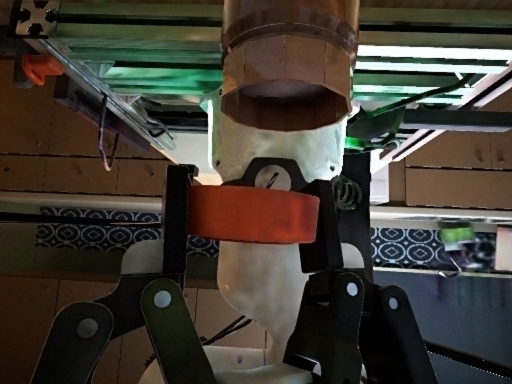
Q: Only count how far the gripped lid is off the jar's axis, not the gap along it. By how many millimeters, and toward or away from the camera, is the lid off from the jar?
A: 12 mm away from the camera.
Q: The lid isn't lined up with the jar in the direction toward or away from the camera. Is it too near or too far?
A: Too far
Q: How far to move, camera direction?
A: 12 mm toward the camera.
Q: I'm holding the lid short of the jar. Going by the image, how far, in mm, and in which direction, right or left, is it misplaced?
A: 12 mm, left
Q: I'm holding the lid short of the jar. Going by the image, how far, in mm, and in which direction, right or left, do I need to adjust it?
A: 12 mm, right
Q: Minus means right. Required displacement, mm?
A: -12 mm
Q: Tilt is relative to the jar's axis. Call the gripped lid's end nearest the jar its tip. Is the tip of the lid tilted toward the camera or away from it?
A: toward
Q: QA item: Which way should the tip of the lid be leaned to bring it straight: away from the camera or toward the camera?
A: The tip should be leaned 2° away from the camera.
